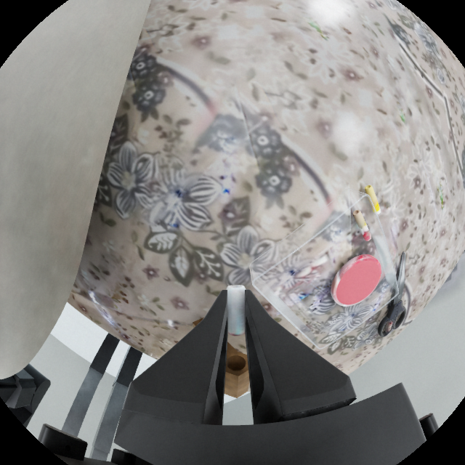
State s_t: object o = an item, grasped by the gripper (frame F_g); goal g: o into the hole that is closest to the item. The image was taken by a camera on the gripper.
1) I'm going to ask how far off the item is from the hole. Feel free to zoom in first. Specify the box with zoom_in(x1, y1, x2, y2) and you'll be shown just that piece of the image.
zoom_in(140, 250, 280, 390)
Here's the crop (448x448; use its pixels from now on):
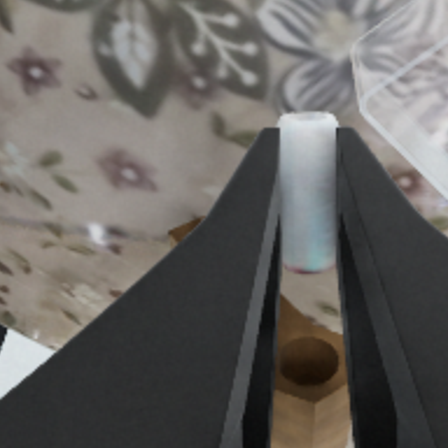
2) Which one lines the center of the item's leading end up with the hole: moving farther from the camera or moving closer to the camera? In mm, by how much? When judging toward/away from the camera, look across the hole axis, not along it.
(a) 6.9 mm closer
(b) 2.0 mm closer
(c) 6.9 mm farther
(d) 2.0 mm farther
a
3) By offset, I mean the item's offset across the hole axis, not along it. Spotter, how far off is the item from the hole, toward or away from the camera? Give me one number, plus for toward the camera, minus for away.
-6.9 mm
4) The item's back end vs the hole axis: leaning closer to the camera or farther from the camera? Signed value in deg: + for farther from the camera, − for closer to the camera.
27
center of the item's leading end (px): (308, 264)
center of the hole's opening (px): (308, 360)
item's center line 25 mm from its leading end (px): (307, 134)
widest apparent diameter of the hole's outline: 62 px
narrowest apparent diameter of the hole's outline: 49 px
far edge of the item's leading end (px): (309, 253)
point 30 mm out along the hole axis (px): (311, 273)
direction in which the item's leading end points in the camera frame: [0.01, 1.00, -0.09]
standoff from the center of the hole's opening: 24.0 mm
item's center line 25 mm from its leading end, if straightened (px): (311, 165)
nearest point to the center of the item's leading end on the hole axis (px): (310, 293)
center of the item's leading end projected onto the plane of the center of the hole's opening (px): (306, 333)
